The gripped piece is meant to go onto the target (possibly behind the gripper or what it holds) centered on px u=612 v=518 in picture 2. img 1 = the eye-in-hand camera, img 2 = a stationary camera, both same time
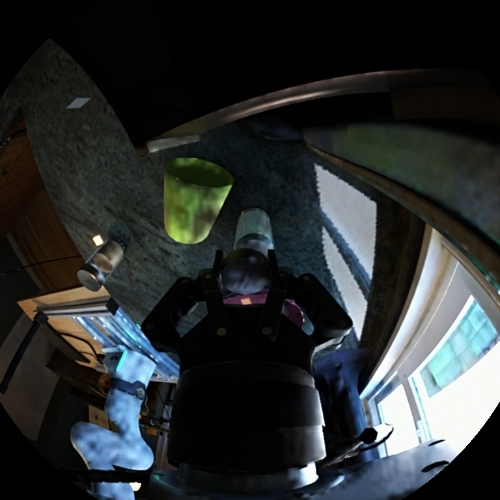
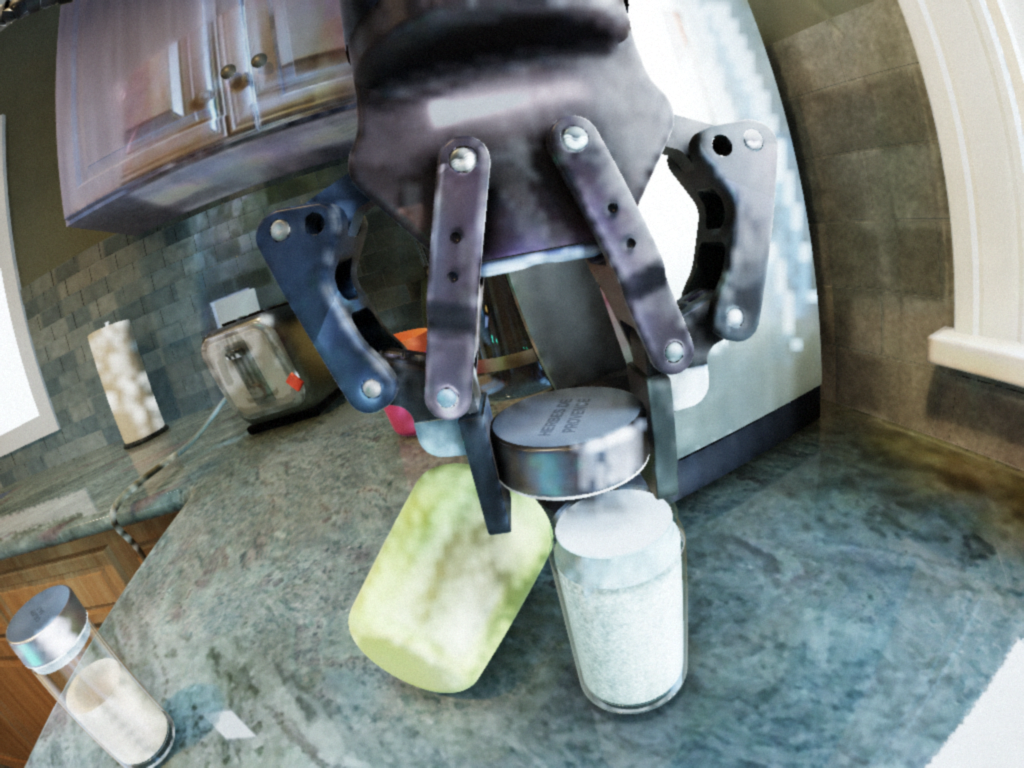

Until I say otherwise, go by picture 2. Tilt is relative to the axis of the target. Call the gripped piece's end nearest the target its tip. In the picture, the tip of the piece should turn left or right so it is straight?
right
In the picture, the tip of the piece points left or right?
left
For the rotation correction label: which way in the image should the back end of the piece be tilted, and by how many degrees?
Left, 3°
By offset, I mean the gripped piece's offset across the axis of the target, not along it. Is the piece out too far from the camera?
Yes
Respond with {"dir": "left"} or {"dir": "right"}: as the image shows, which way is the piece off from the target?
{"dir": "left"}
